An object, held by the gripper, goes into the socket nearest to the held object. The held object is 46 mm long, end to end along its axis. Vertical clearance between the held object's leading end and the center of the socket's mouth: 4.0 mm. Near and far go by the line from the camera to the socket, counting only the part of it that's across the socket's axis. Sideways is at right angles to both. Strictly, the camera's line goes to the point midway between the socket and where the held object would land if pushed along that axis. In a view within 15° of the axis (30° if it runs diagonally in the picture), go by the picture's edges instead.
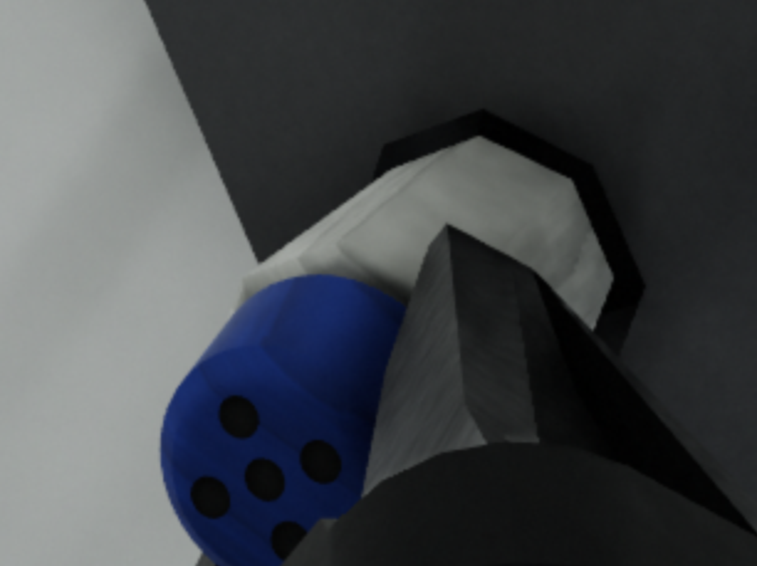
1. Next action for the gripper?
Tilt the object's rear end 8° to the far side, pivoting on its leading end. Shift the object 3 mm to the far side. Then push it straight in.
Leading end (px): [489, 261]
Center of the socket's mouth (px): [492, 265]
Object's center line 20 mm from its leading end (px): [407, 341]
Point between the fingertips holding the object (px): [397, 385]
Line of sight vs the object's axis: 27°
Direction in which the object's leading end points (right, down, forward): [0.33, -0.10, 0.94]
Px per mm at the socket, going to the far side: 9.0
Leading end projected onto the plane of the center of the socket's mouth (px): [508, 245]
